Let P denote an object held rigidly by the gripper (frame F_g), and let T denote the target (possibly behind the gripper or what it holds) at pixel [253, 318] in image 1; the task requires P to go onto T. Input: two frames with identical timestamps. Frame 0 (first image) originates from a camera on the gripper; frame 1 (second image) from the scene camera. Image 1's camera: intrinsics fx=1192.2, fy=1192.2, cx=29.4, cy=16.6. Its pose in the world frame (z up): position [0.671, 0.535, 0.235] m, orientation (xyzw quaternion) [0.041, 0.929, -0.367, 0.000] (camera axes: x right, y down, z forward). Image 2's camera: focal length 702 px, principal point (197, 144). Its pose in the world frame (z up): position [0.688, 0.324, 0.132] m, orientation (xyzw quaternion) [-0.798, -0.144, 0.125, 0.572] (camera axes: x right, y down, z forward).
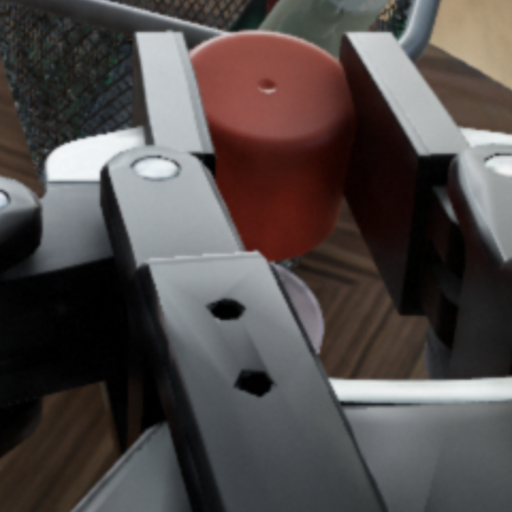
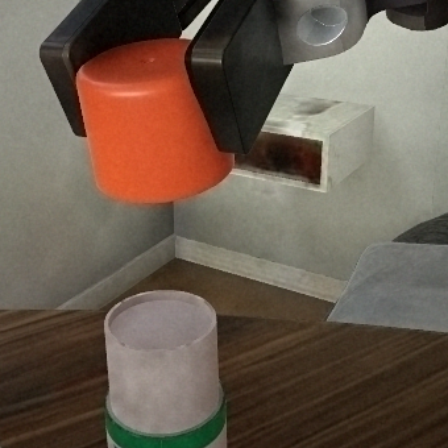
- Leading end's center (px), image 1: (249, 194)
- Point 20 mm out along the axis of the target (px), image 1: (267, 254)
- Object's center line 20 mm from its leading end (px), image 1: (265, 93)
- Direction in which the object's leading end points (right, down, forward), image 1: [0.00, 0.78, 0.62]
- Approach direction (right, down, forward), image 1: [0.03, 0.68, 0.73]
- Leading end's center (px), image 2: (165, 168)
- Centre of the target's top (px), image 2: (160, 318)
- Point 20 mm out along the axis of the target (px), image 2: (155, 230)
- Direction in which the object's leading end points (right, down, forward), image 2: [0.13, 0.90, 0.43]
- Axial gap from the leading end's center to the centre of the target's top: 34.3 mm
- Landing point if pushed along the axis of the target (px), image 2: (173, 326)
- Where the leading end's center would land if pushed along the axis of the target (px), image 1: (228, 310)
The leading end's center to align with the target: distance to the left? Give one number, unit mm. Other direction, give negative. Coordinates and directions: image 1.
-4.3
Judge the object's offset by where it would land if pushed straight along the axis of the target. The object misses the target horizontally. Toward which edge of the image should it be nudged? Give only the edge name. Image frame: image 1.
right
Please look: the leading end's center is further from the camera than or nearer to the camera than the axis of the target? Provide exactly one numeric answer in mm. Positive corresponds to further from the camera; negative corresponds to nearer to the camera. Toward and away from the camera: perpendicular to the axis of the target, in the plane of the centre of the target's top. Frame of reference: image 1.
0.4
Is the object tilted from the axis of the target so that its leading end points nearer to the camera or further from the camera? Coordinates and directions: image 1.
Nearer
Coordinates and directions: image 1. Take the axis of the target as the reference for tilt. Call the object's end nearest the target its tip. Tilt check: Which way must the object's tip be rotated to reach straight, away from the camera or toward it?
The tip must be rotated 9° away from the camera.
